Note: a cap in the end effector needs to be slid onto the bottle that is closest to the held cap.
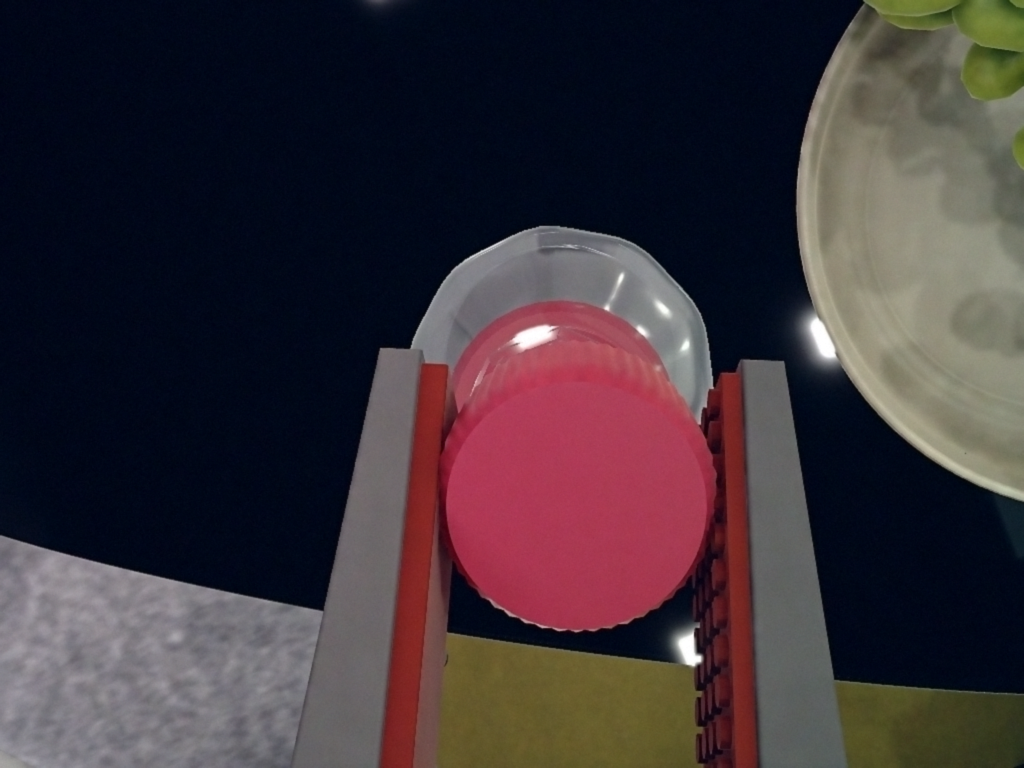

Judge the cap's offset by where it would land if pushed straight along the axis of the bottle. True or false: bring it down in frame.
False
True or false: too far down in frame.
True
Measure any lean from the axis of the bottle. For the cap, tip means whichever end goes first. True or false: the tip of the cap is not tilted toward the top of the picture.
False
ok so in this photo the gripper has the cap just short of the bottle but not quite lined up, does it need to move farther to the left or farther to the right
farther to the left
